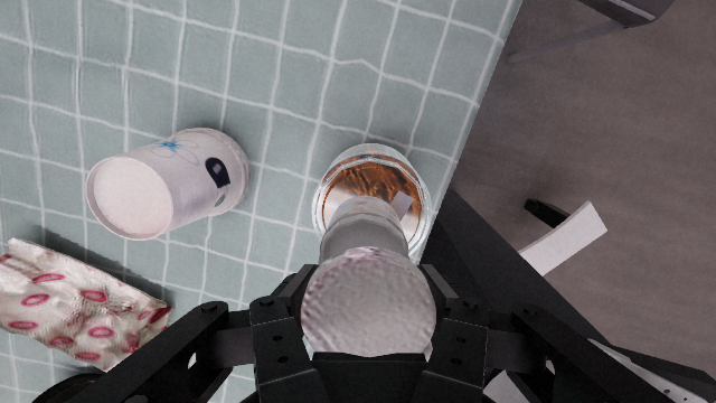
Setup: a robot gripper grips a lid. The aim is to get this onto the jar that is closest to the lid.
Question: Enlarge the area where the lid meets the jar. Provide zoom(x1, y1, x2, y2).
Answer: zoom(290, 160, 490, 360)
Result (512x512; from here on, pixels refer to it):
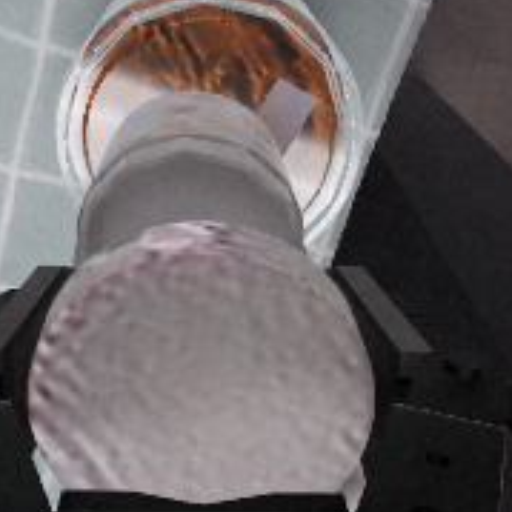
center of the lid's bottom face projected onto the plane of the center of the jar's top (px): (200, 272)
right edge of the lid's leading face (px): (361, 371)
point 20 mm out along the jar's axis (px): (187, 313)
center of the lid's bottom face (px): (199, 367)
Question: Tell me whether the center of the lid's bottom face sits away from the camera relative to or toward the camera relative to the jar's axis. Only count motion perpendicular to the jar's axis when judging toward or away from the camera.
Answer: away
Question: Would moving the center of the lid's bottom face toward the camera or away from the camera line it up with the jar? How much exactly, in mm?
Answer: 3 mm toward
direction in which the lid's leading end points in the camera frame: [0.03, -0.29, 0.96]
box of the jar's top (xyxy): [75, 152, 305, 358]
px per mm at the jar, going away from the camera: 4.3
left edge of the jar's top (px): (72, 256)
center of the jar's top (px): (189, 260)
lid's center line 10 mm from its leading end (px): (200, 406)
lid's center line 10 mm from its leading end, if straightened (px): (199, 407)
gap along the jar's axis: 32 mm
